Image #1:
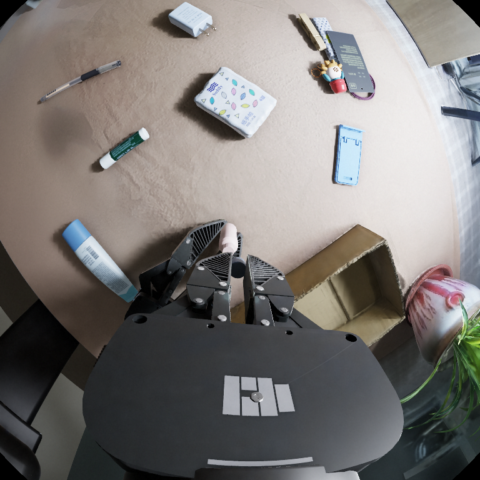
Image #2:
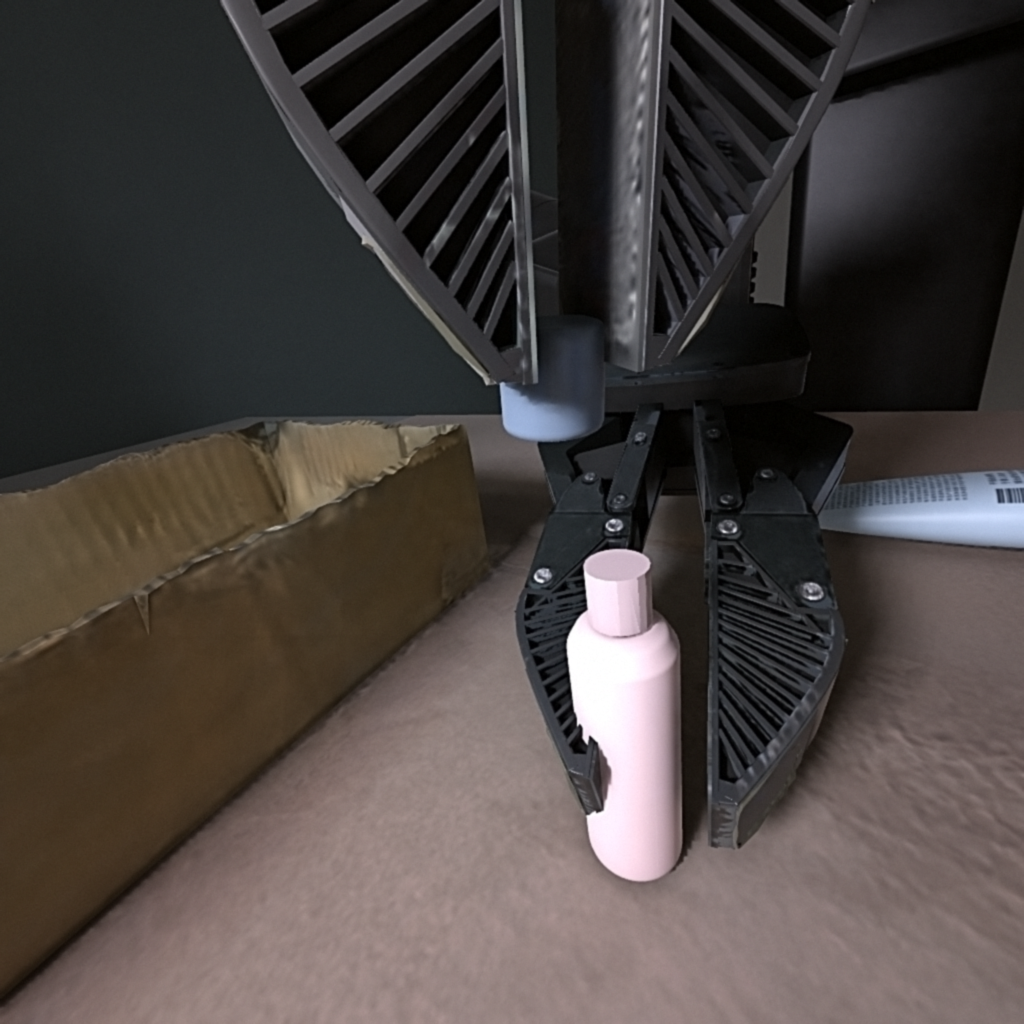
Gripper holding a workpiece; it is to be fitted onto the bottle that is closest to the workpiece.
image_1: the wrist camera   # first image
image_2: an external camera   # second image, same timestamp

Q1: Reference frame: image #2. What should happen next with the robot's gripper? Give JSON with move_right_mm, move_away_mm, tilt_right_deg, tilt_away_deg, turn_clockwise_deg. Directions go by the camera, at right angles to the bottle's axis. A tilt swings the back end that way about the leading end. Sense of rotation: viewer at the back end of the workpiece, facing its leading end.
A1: {"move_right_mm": 8.3, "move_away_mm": 2.8, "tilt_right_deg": -4, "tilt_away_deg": 6, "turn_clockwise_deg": 0}
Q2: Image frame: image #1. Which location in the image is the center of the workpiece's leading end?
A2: [237, 264]
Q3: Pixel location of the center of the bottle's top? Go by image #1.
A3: [228, 251]
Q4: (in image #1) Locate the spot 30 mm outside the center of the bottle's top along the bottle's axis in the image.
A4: [227, 265]
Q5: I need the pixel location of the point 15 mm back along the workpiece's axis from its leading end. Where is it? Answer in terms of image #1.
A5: [237, 270]
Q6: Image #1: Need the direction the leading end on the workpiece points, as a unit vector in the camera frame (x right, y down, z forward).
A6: [-0.02, -0.22, 0.98]
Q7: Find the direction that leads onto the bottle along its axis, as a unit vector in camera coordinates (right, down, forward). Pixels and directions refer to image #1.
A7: [-0.04, -0.34, 0.94]
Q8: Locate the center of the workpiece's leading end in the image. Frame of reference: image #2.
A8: [553, 426]
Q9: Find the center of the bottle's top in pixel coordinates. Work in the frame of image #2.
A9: [616, 564]
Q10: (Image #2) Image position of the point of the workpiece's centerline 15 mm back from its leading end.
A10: [549, 321]
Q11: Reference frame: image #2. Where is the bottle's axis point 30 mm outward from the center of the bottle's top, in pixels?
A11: [605, 391]
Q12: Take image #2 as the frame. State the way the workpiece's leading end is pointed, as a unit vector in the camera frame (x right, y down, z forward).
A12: [0.07, 0.87, 0.48]
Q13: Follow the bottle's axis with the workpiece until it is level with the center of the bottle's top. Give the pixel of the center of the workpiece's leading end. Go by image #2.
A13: [569, 575]
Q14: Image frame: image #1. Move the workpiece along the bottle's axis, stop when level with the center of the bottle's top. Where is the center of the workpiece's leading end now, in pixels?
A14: [236, 253]
